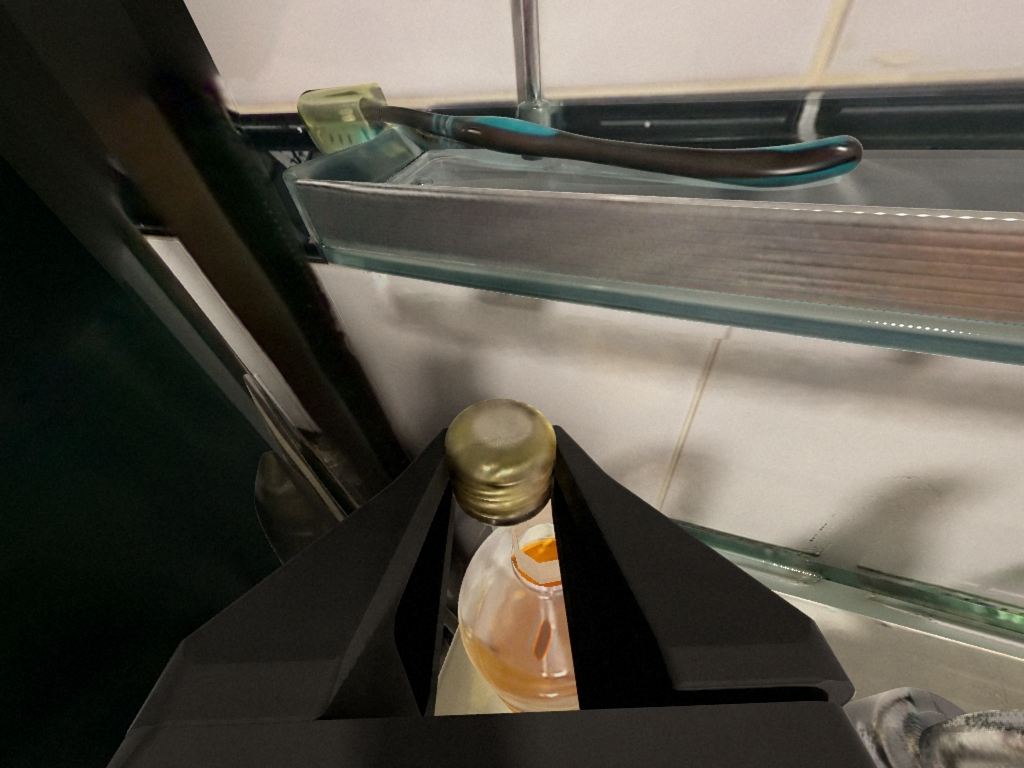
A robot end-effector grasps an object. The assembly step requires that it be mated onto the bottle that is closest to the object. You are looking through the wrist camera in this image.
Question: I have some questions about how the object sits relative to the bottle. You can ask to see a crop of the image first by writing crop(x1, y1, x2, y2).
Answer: crop(410, 380, 650, 620)
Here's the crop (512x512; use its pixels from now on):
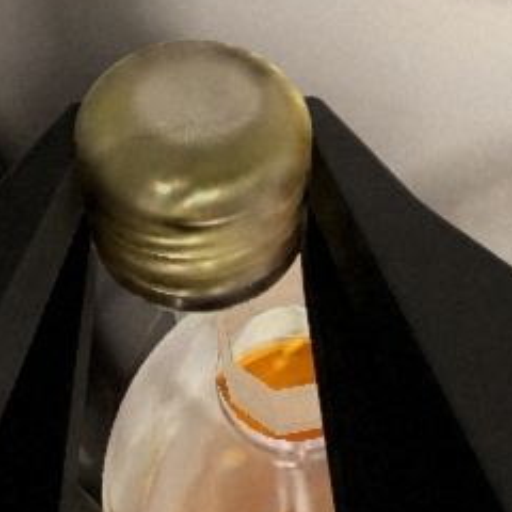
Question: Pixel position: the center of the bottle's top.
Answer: (288, 321)
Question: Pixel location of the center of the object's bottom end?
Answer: (198, 207)
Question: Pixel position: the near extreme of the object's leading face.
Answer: (210, 313)
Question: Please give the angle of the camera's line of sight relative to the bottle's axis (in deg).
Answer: 24.3
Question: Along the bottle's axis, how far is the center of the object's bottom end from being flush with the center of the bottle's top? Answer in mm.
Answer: 30 mm
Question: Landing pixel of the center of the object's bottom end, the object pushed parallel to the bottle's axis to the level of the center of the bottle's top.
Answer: (220, 309)
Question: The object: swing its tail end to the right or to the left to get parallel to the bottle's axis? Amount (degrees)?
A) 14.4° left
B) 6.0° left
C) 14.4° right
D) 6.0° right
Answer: B
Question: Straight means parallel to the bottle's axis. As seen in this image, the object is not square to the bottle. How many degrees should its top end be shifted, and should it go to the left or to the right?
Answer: 6.0 degrees, to the left
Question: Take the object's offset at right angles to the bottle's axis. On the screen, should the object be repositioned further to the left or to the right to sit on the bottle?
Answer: It should be repositioned further to the right.
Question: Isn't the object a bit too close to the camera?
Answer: No
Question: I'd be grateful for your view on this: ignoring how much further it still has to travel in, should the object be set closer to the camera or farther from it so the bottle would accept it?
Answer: closer
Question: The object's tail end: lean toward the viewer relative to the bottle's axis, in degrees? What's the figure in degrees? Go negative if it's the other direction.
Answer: 1.5
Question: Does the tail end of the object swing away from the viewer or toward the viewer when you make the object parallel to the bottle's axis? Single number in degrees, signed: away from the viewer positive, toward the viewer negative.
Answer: 1.5
